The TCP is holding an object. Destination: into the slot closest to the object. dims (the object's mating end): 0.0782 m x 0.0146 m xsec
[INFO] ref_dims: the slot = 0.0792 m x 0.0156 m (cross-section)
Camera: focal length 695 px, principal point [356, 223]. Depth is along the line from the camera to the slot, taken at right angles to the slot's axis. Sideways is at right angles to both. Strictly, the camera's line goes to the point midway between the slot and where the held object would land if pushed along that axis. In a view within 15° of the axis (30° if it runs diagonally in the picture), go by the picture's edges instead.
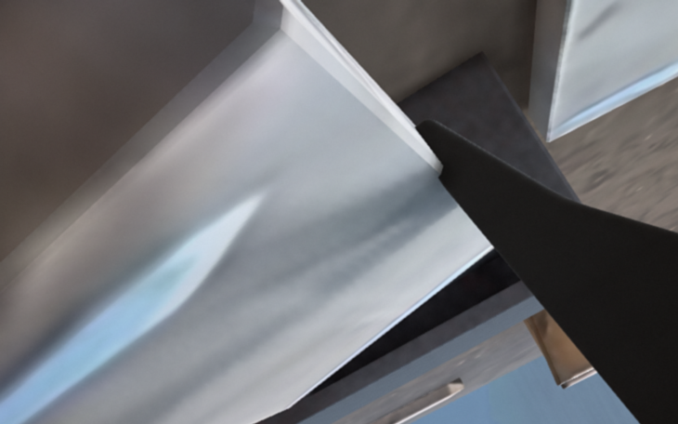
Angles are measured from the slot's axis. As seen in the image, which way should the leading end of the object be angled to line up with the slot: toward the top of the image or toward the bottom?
bottom
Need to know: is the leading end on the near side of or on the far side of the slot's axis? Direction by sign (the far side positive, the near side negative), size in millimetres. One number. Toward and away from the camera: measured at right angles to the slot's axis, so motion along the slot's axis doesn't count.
6
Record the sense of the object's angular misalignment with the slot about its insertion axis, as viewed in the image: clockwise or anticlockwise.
anticlockwise
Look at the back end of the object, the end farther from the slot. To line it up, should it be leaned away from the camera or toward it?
Away
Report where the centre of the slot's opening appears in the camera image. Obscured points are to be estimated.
[411, 309]
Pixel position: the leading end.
[379, 304]
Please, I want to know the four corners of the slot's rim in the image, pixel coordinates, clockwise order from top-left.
[284, 350], [521, 216], [550, 263], [305, 398]
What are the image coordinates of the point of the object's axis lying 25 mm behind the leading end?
[352, 307]
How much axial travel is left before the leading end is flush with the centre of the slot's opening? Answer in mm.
11 mm
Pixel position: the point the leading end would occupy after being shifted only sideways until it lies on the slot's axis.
[401, 304]
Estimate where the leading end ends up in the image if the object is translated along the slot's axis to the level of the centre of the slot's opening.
[390, 308]
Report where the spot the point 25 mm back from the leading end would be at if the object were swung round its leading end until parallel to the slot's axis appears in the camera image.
[349, 291]
